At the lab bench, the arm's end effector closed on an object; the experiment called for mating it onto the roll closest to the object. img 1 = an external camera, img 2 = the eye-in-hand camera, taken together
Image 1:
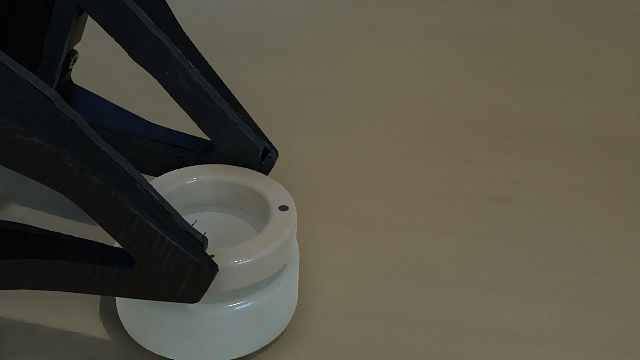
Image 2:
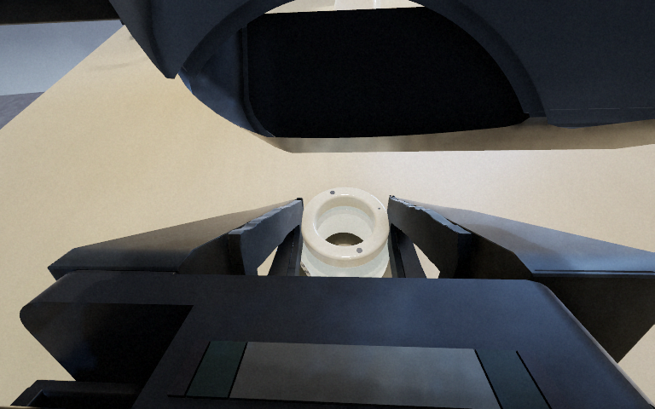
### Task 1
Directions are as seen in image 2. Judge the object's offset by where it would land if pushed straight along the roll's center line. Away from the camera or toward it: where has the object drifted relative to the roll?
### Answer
Away from it

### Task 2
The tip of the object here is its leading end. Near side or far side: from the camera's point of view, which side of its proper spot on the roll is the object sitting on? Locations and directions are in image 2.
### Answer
Far side

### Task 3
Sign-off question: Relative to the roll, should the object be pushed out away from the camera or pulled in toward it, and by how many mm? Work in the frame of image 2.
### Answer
In toward the camera, 1.8 mm
